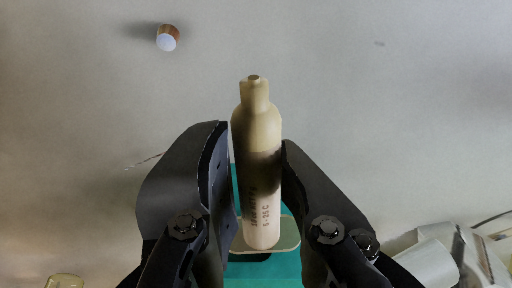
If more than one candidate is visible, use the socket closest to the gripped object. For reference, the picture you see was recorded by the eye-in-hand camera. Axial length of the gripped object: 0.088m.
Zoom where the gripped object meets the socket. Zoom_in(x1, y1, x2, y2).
zoom_in(140, 18, 410, 288)
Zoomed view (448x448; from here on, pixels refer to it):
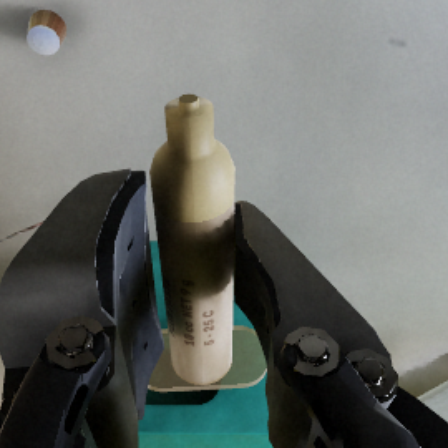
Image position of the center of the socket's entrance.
(153, 368)
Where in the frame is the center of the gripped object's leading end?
(201, 359)
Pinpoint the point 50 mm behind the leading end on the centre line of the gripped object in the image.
(195, 240)
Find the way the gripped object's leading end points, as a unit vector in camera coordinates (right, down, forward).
[0.04, 0.76, 0.65]
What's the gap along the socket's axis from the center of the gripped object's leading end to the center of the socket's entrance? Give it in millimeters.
5.5 mm
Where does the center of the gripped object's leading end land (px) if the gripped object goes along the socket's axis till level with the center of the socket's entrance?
(200, 368)
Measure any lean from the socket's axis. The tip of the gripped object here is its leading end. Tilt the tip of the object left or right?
Left
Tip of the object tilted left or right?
Right
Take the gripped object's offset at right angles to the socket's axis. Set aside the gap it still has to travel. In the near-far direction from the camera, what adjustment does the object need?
Move it nearer the camera.
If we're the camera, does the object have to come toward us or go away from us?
toward us
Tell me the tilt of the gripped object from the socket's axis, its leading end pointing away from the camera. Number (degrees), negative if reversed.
-2
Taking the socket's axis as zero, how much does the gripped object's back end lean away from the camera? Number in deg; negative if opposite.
2
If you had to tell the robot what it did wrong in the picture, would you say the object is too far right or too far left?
I'd say it's too far right.
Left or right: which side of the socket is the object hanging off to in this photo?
right
